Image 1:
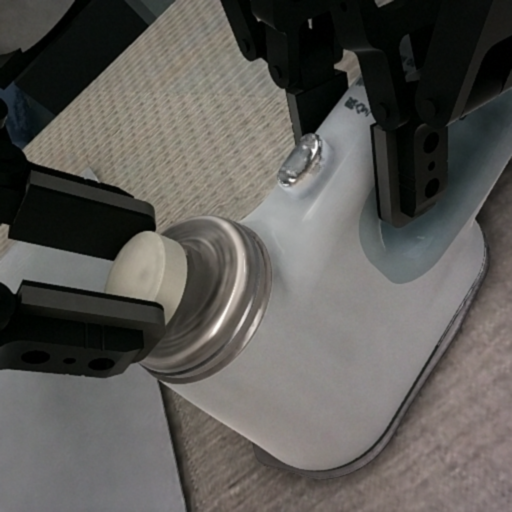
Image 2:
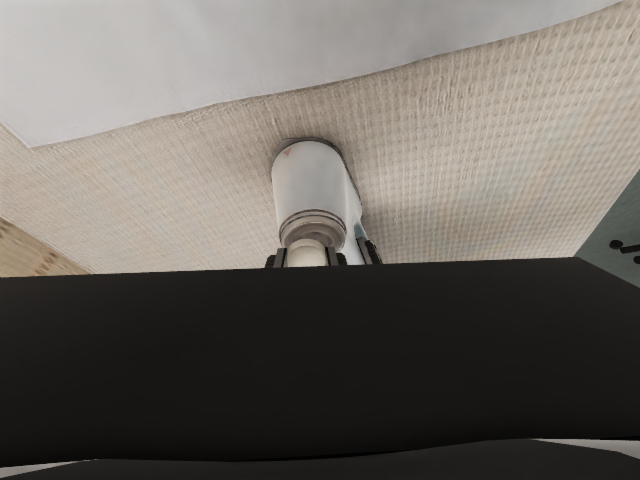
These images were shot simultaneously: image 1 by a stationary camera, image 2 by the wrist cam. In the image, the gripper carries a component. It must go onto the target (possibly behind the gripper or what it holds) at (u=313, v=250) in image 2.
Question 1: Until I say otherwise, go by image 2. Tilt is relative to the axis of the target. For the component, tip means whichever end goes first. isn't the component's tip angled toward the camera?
no
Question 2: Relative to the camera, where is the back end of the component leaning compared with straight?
Toward the camera
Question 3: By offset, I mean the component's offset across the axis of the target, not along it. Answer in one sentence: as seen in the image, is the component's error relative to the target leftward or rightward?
Its error is leftward.
